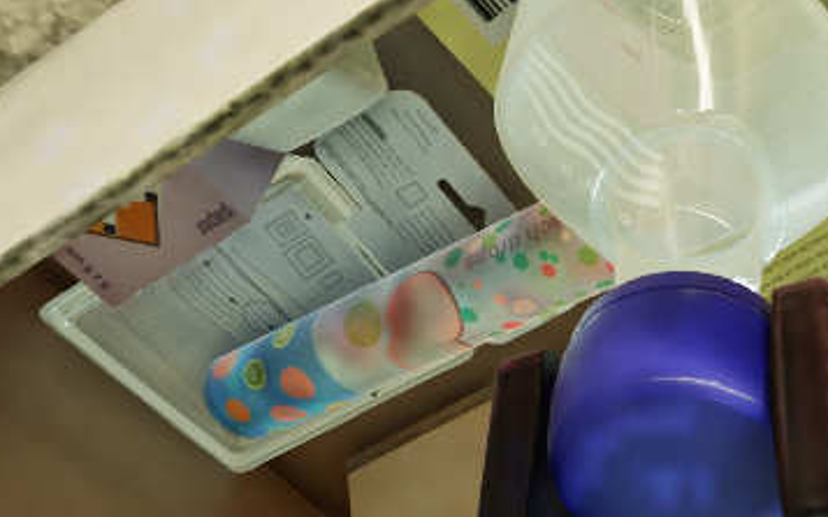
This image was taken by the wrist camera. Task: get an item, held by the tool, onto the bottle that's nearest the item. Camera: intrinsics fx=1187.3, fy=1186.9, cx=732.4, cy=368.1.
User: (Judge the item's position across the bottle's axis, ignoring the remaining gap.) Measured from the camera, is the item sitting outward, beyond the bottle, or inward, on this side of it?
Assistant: Inward
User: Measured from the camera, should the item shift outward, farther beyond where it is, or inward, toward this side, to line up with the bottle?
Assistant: Outward
